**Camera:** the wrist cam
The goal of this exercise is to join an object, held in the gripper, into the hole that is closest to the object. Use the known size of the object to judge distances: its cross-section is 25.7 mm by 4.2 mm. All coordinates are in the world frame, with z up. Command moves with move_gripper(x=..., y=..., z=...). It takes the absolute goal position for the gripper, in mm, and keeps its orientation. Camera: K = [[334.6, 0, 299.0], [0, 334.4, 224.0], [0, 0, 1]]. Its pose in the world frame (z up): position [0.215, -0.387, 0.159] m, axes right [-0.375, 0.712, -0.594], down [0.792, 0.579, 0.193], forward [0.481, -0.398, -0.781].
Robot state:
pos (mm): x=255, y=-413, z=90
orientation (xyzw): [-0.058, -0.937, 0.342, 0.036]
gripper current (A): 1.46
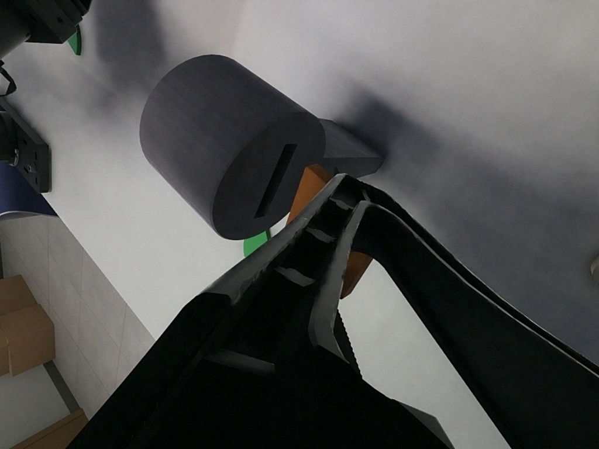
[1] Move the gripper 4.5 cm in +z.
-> move_gripper(x=255, y=-413, z=135)
